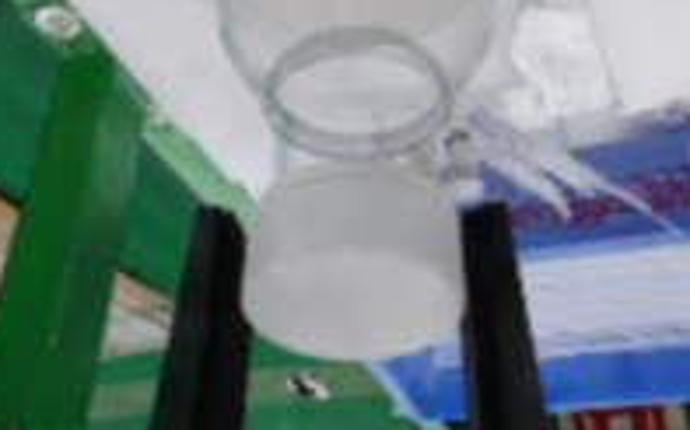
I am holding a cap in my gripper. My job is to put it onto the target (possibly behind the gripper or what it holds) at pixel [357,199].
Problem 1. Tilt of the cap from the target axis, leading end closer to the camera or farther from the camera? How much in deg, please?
8° farther
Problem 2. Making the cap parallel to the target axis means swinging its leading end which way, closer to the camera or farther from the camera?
Closer
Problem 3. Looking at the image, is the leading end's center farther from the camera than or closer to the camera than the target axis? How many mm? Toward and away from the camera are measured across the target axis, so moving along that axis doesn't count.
0 mm
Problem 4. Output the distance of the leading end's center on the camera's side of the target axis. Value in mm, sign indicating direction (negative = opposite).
0
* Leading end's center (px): (355, 224)
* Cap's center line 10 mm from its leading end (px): (354, 270)
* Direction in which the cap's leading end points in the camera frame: [0.00, -0.74, 0.68]
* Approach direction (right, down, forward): [-0.01, -0.82, 0.57]
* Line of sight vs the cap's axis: 55°
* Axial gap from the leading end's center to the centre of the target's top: 5 mm
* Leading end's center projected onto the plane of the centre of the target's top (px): (355, 199)
